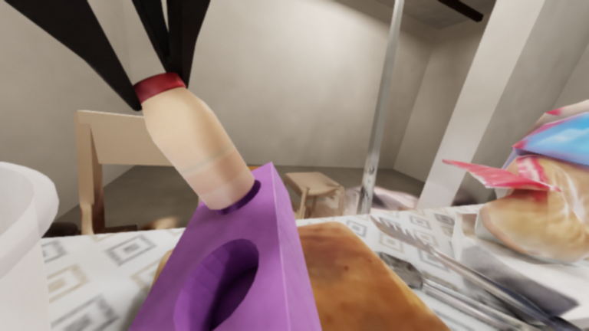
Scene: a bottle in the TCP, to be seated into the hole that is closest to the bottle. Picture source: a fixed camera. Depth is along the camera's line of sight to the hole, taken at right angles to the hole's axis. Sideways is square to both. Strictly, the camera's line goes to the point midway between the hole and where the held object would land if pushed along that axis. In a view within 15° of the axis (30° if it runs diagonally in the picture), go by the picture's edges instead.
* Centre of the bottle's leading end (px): [233, 193]
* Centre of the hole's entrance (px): [238, 195]
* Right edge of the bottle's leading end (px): [254, 179]
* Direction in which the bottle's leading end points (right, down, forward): [0.40, 0.82, 0.40]
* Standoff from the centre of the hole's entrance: 0.0037 m
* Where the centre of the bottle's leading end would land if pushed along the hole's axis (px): [236, 197]
